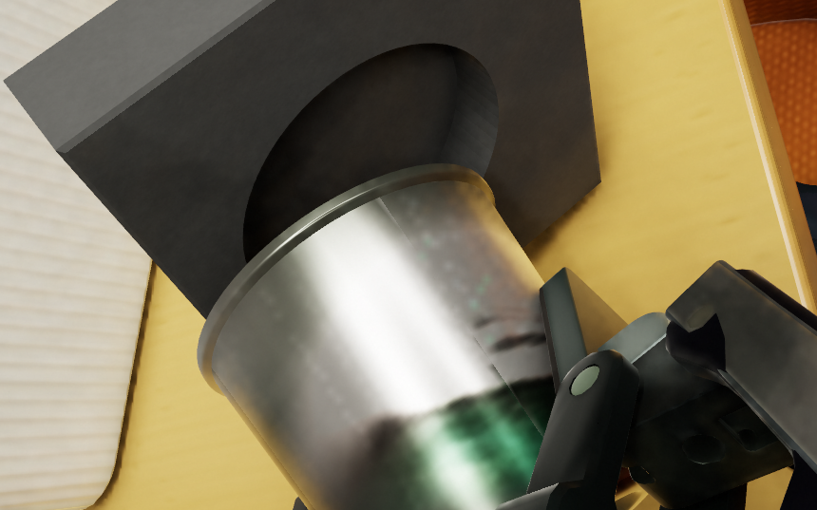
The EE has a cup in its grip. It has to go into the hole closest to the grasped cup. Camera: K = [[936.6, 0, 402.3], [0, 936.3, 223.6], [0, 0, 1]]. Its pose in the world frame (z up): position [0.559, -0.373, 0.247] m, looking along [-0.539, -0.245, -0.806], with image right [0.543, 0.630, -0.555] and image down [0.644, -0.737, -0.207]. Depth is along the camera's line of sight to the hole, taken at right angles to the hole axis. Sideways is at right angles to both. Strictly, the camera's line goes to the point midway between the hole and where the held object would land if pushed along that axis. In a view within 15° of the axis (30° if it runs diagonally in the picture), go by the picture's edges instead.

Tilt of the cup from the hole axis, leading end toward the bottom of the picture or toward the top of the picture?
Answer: up
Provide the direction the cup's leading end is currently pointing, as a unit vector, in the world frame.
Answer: [-0.99, 0.08, 0.09]
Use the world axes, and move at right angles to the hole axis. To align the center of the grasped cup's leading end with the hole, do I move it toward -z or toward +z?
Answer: -z
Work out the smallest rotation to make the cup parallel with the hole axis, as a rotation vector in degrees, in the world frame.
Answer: [1, -5, 10]
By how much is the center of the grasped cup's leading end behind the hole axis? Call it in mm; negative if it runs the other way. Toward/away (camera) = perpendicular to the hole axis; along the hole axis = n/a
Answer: -7
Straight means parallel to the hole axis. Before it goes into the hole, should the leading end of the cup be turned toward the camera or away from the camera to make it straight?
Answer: away
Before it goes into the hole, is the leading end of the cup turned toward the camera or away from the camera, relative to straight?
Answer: toward
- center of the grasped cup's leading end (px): (352, 286)
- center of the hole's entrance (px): (380, 185)
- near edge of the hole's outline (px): (307, 103)
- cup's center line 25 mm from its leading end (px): (420, 384)
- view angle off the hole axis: 53°
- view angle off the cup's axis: 65°
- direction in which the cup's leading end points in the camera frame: [-0.54, -0.71, 0.44]
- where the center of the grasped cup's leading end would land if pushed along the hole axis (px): (302, 233)
